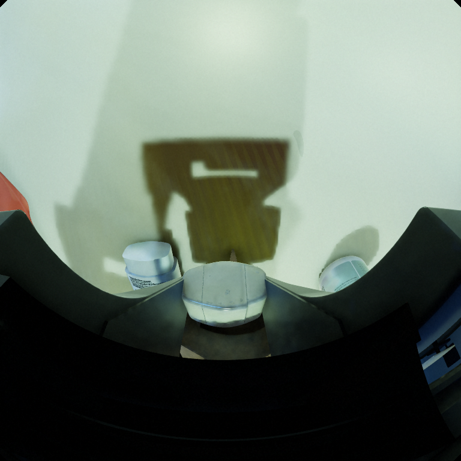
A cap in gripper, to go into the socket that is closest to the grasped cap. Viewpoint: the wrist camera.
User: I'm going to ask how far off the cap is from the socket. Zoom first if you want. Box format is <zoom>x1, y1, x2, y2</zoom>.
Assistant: <zoom>140, 210, 280, 350</zoom>
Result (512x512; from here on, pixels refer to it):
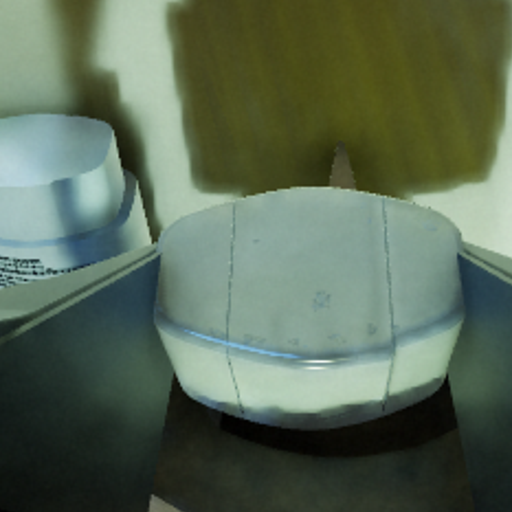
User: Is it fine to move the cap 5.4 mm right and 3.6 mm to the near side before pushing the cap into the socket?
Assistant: No. Tilt the cap's tail end 13.0° to the far side, pivoting on its leading end. Then make that move, and push it straight in.
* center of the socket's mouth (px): (345, 377)
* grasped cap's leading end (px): (311, 345)
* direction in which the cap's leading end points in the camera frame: [0.00, 0.69, 0.73]
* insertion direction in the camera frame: [0.02, 0.83, 0.55]
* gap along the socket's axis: 5.0 mm
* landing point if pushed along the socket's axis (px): (312, 362)
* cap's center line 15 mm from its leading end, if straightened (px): (307, 287)
